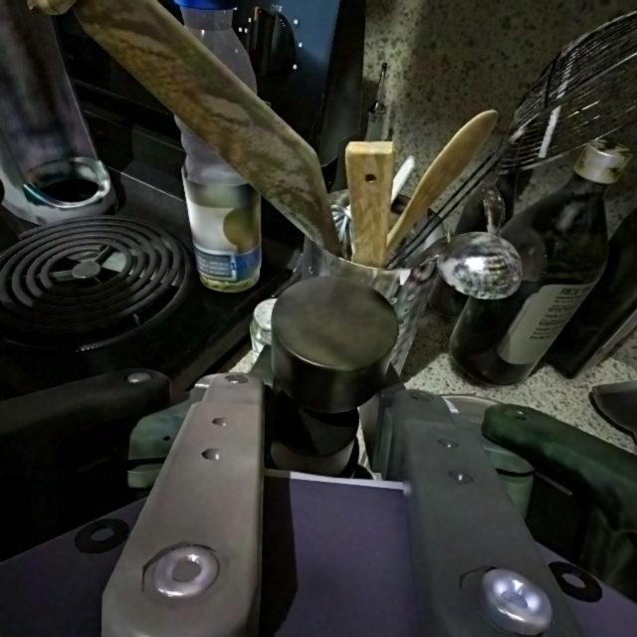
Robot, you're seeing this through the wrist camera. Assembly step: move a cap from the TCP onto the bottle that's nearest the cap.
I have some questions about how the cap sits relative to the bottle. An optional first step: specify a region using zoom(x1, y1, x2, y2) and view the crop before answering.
zoom(180, 270, 450, 540)
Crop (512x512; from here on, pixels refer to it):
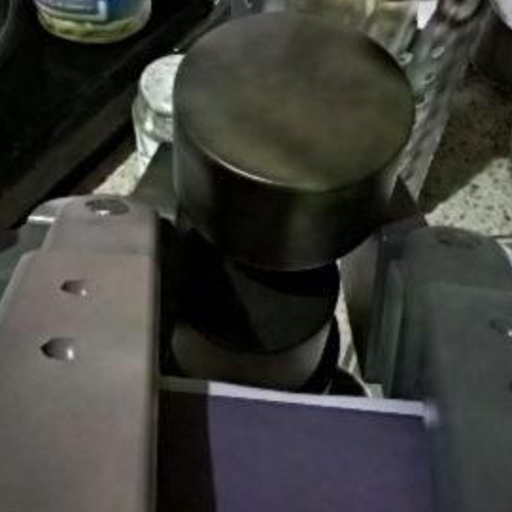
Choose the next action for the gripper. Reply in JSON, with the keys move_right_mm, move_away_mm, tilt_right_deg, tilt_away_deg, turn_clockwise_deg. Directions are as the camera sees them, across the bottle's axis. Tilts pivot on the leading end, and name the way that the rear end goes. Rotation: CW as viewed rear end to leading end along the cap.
{"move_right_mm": -1.5, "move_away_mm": -8.4, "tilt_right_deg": 0, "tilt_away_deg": 1, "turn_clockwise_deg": 0}
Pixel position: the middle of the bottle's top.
(256, 272)
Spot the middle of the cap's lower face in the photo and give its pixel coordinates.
(280, 181)
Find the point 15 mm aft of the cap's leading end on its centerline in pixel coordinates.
(291, 110)
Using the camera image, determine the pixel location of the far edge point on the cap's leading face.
(291, 104)
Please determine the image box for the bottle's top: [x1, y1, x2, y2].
[171, 203, 340, 352]
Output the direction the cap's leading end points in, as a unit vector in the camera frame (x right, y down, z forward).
[-0.08, 0.68, 0.73]
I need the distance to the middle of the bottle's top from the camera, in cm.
11.5 cm
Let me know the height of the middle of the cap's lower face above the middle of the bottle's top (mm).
11.1 mm
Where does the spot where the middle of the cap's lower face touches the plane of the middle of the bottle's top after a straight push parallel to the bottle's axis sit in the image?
(273, 226)
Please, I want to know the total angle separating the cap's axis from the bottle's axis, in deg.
1°
